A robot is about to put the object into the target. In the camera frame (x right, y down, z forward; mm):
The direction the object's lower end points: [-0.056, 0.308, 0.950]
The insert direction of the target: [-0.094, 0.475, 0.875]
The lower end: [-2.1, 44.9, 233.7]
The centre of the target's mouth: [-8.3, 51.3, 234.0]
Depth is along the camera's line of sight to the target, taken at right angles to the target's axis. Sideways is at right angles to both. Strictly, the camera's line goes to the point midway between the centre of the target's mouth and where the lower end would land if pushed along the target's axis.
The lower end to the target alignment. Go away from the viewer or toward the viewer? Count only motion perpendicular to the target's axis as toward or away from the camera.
Toward

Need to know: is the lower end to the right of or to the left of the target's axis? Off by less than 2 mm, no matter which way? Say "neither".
Right

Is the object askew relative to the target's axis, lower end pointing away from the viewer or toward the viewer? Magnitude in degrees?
11° away
